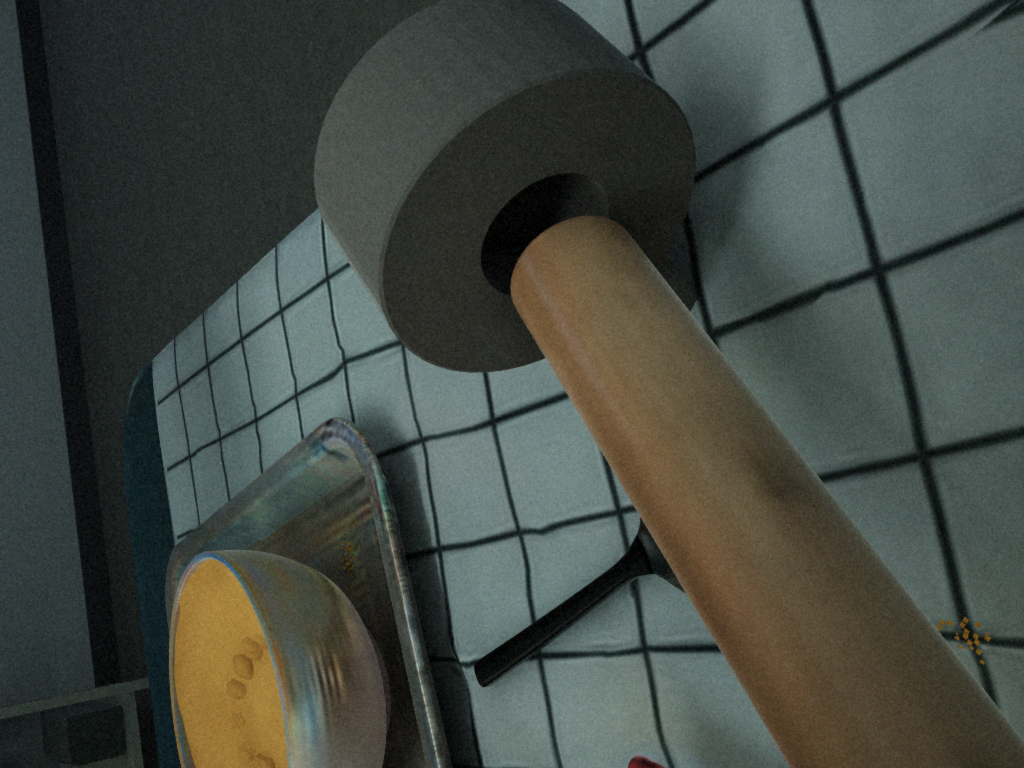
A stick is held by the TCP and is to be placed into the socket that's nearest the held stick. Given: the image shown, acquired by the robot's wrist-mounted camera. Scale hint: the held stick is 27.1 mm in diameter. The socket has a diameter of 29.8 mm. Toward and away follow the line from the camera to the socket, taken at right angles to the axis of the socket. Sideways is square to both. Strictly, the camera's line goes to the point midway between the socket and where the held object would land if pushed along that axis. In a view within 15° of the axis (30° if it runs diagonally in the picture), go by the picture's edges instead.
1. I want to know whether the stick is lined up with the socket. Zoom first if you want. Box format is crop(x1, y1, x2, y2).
crop(370, 50, 950, 630)
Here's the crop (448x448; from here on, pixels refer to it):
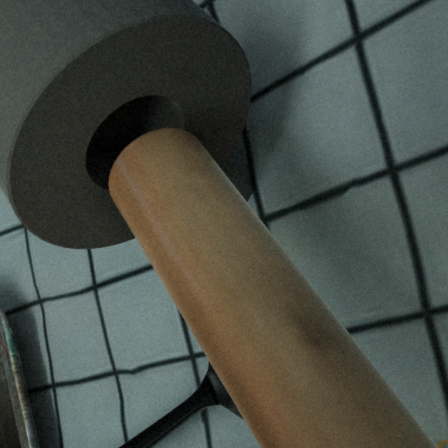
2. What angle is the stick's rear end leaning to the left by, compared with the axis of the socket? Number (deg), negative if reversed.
4.2
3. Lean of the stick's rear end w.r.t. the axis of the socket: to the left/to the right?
left
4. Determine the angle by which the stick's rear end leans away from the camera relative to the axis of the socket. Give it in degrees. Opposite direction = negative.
-6.3
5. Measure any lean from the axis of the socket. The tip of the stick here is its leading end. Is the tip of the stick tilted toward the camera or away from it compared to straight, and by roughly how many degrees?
Away from the camera, 6.3°
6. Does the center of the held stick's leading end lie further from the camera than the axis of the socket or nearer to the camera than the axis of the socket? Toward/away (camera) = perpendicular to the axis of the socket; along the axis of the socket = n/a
further
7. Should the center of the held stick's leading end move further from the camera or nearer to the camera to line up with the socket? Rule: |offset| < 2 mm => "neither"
nearer
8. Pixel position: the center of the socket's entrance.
(136, 144)
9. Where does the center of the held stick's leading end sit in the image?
(155, 169)
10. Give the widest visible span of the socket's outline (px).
114 px
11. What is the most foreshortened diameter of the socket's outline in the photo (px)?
76 px
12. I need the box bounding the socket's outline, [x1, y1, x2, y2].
[85, 95, 184, 189]
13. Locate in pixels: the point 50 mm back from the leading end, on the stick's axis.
(244, 300)
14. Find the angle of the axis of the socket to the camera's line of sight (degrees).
48.3°
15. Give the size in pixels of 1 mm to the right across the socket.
3.8
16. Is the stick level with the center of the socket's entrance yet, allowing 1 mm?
no
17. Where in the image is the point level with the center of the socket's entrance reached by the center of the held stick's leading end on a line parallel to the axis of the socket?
(141, 153)
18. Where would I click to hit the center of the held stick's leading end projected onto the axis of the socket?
(149, 160)
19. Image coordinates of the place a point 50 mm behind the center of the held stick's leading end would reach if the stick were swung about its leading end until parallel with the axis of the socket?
(266, 300)
